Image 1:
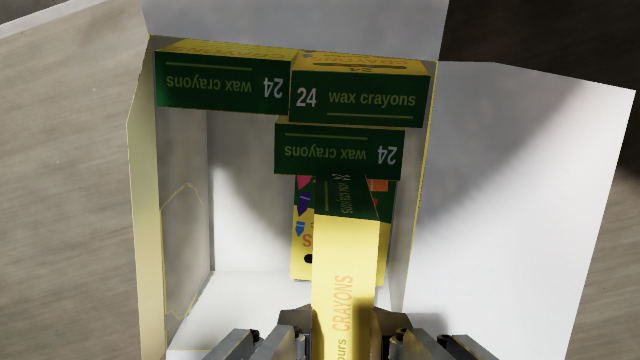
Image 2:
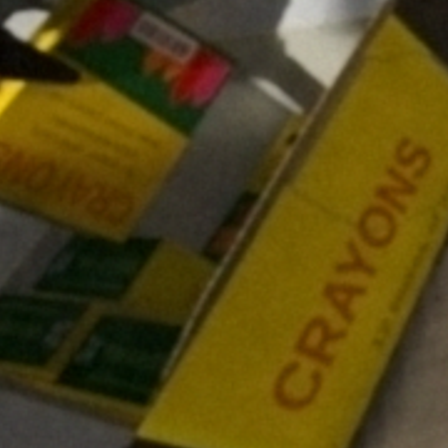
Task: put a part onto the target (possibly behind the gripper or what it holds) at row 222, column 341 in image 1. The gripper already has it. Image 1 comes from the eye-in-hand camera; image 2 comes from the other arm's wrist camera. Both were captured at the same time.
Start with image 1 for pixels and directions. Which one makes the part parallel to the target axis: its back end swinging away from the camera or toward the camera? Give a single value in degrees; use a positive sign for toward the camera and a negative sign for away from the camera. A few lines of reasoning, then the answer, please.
If it were straight, the part would be seen about 28° from end-on
It's seen about 25° from end-on
Its back end leans 28 - 25 = 3° toward the camera, so its leading end points away from the camera
Final answer: -3

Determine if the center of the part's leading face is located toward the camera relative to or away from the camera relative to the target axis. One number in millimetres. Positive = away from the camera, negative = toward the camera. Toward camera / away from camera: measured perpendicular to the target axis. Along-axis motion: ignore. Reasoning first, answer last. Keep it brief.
Image 1: leading end at [336, 254], target at [341, 222]
Image 2: leading end at [168, 143], target at [286, 187]
Let g be the gap along the axis, d the offset away from image 1's camera, and s the offset to the right in image 1
s ≈ -2.9 mm
In image 1 it looks 17.7 mm out along the axis: 0.42 g + 0.91 d + 0.01 s = 17.7
In image 2 it looks 54.2 mm out along the axis: 0.84 g + 0.19 d + 0.5 s = 54.2
Solving: g = 69.1 mm, d = -12.4 mm
Final answer: -12.4

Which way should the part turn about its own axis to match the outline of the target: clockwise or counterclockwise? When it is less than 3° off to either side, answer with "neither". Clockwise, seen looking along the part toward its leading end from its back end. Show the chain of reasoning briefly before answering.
Across its leading end, its midline runs from [312, 253] to [360, 256]
Matched to the target, that would run from [312, 252] to [360, 256]
So it's rolled about 2° counterclockwise
Final answer: neither
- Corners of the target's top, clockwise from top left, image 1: [296, 153], [399, 162], [382, 286], [288, 278]
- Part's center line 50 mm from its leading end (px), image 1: [334, 300]
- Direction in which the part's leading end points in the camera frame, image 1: [0.05, -0.28, 0.96]
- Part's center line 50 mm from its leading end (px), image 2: [65, 91]
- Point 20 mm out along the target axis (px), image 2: [257, 169]
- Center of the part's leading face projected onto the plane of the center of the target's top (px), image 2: [278, 207]
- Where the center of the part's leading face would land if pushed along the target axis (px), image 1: [337, 206]

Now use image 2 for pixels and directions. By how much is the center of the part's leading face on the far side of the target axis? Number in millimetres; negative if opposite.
-6.8
